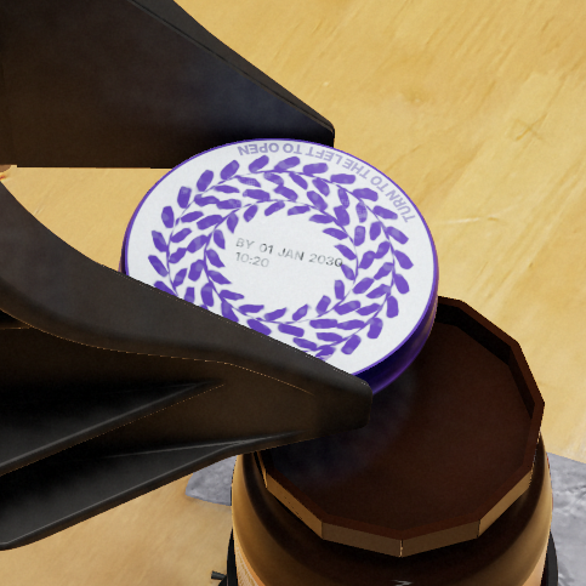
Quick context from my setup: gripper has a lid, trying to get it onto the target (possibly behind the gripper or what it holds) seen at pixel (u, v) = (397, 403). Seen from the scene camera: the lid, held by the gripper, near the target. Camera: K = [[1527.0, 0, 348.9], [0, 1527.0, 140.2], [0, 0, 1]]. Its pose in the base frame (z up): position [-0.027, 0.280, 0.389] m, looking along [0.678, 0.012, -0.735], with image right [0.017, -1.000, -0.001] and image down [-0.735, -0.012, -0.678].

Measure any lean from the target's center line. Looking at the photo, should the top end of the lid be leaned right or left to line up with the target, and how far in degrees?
Left, 5.7°
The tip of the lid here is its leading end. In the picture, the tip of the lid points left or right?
left
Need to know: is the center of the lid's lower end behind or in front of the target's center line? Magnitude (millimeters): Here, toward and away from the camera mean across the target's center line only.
23 mm behind
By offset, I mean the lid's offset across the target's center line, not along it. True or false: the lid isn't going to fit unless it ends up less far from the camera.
True
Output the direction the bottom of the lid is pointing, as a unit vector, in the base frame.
[0.02, 0.10, -0.99]
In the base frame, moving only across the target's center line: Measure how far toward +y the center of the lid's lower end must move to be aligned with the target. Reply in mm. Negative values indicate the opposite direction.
-25
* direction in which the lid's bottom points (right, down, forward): [-0.10, 0.66, 0.74]
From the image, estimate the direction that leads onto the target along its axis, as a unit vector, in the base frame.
[0.00, 0.00, -1.00]
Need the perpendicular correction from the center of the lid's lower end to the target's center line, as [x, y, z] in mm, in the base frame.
[-22.2, -24.9, 0.0]
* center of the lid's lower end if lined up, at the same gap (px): (398, 371)
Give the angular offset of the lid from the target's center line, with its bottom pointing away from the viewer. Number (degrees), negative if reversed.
+1.1
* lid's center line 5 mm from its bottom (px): (280, 266)
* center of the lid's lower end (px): (278, 281)
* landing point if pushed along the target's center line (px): (280, 314)
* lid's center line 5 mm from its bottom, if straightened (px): (277, 266)
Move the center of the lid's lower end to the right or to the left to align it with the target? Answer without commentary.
right
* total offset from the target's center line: 33 mm
